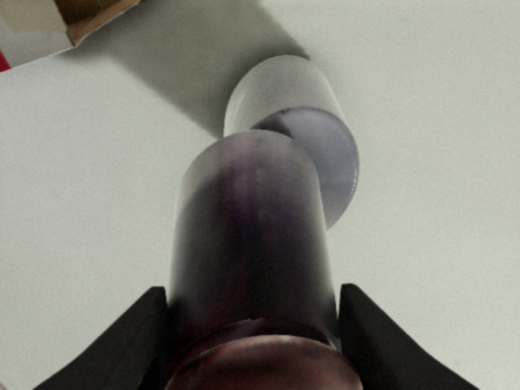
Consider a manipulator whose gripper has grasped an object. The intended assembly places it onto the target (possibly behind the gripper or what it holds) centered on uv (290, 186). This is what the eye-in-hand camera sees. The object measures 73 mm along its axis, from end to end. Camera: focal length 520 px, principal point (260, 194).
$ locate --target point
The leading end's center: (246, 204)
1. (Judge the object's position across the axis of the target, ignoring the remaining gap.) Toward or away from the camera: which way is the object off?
Away from the camera
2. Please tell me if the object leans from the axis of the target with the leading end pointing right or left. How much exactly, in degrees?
right, 1°
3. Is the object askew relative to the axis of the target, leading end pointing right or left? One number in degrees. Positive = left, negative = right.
-1
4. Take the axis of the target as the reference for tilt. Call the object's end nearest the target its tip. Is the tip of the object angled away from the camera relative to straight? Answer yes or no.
no
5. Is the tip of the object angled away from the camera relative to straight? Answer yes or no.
no
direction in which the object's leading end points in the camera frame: [-0.04, -0.60, 0.80]
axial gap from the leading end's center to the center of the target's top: 4.1 mm
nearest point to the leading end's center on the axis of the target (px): (291, 194)
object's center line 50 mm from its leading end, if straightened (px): (251, 337)
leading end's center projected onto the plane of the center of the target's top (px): (246, 196)
